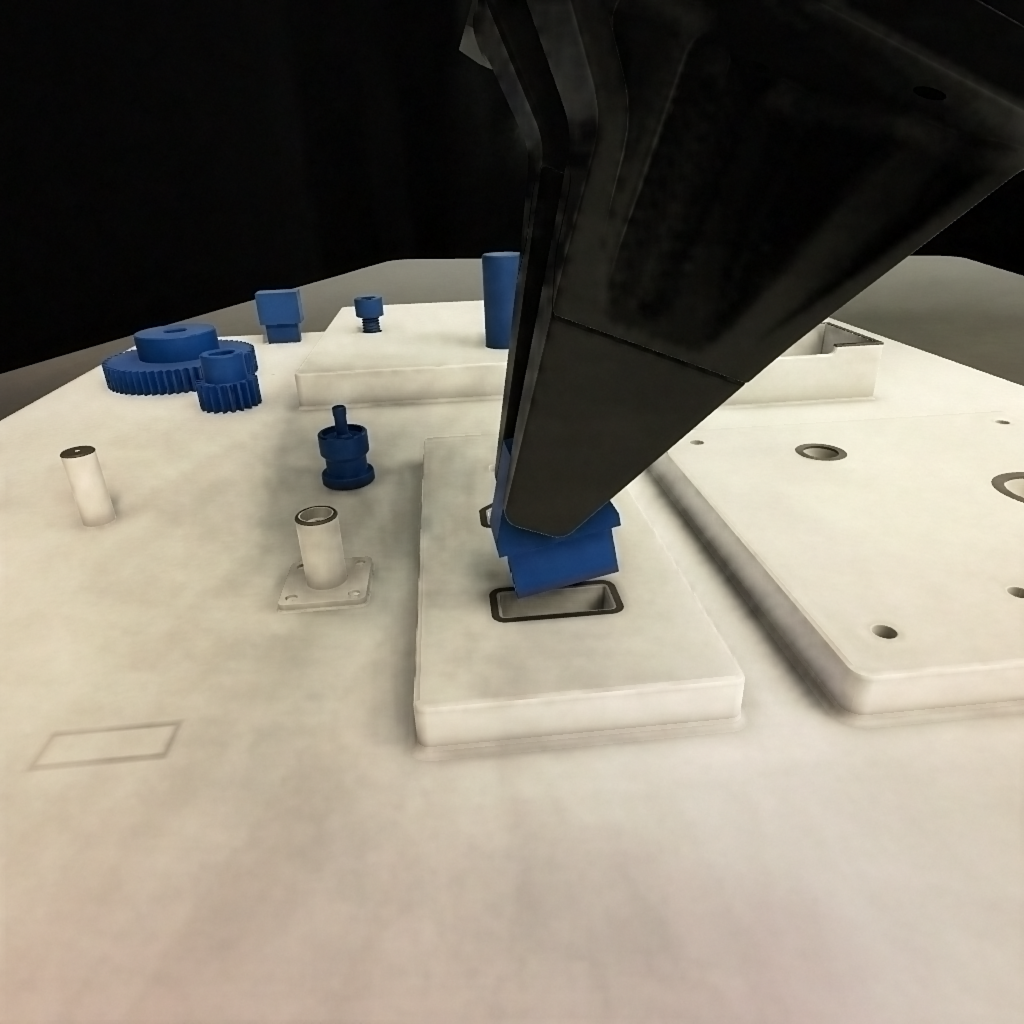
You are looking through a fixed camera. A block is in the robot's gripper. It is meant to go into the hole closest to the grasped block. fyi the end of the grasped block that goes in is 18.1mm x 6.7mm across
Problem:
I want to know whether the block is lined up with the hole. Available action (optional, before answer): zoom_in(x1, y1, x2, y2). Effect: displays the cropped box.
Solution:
zoom_in(460, 450, 710, 700)
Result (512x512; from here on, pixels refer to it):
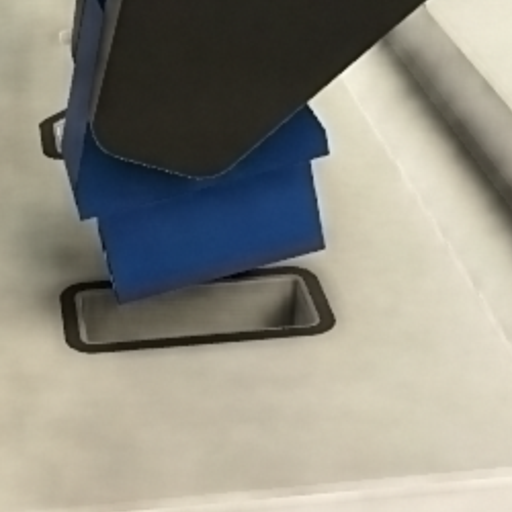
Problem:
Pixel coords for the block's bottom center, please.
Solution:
[214, 257]
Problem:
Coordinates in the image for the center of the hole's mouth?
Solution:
[195, 307]
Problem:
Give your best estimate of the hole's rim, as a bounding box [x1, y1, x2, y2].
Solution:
[79, 276, 315, 341]
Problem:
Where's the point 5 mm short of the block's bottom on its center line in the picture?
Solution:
[203, 207]
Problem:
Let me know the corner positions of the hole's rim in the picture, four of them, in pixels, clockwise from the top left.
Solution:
[79, 293], [296, 276], [315, 322], [87, 341]
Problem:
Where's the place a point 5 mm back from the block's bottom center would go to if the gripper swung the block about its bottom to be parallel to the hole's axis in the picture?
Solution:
[214, 206]
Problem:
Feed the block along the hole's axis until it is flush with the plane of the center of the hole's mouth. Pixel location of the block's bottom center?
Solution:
[214, 301]
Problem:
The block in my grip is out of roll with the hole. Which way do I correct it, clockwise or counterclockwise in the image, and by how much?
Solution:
Clockwise, by 3°.
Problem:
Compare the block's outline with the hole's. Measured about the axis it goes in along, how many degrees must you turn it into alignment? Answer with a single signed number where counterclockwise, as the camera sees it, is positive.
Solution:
-3 degrees
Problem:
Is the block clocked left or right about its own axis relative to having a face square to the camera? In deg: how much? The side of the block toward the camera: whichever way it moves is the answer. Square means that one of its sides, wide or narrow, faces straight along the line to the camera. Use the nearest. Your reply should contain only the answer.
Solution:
6° right
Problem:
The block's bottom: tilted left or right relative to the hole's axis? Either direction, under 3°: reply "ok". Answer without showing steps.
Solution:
right
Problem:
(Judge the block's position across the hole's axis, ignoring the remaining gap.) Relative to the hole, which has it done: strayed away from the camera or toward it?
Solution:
away
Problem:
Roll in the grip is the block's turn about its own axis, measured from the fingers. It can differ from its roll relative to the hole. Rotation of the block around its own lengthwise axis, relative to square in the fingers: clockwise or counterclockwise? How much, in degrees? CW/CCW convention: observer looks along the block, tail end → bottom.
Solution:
1° counterclockwise
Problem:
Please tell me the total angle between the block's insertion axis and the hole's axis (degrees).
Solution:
11
